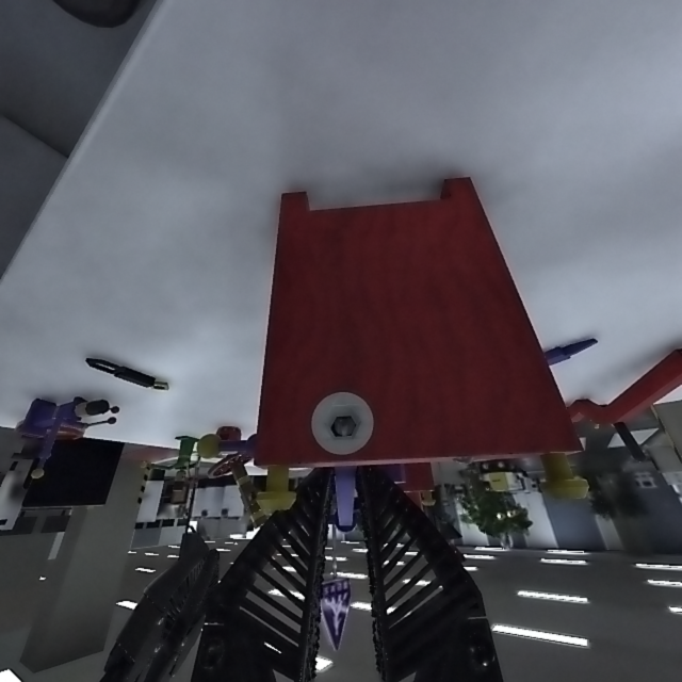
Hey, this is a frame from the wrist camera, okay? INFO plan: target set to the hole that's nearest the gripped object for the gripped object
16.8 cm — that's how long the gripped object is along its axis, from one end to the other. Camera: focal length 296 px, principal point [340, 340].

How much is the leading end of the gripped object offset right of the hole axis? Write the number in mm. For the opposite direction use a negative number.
1.1
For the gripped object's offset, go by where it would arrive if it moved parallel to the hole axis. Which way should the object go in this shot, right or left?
It should go left.
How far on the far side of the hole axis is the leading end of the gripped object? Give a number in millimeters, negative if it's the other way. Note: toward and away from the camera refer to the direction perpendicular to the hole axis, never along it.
4.6
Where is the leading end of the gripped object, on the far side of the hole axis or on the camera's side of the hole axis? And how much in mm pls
far side, 4.6 mm
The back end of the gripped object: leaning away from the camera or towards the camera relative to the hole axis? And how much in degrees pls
towards, 10.3°
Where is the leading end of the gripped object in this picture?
[344, 413]
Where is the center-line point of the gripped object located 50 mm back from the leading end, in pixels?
[345, 471]
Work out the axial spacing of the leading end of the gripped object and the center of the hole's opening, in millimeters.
1.4 mm
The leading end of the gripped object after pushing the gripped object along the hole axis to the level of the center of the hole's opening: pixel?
[344, 411]
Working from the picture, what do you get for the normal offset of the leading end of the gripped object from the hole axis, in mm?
4.7 mm
